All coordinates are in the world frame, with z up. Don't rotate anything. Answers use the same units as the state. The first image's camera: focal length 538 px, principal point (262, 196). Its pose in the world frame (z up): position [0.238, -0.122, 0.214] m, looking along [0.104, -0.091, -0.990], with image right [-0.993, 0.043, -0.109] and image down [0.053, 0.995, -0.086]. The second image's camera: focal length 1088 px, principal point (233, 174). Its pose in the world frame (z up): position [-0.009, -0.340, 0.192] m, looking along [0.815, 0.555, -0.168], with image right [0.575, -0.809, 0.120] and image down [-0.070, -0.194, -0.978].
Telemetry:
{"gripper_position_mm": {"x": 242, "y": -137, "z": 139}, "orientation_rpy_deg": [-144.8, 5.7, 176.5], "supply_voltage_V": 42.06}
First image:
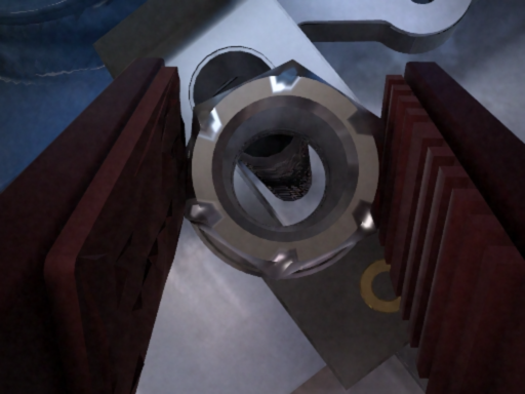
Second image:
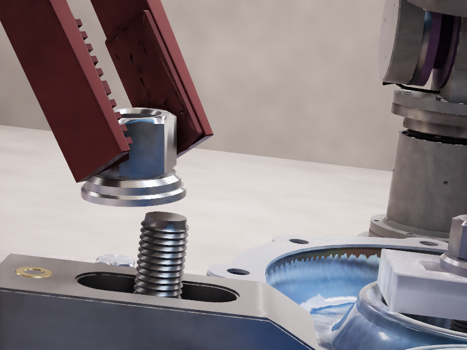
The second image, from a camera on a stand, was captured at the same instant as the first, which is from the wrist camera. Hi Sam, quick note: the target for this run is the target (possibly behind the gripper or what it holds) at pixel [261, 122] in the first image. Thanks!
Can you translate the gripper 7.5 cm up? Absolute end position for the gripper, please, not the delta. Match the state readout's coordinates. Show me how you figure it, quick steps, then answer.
Now at {"x": 242, "y": -137, "z": 139}
Move by {"x": 0, "y": 0, "z": 75}
x: 242 + 0 = 242
y: -137 + 0 = -137
z: 139 + 75 = 214
So: {"x": 242, "y": -137, "z": 214}
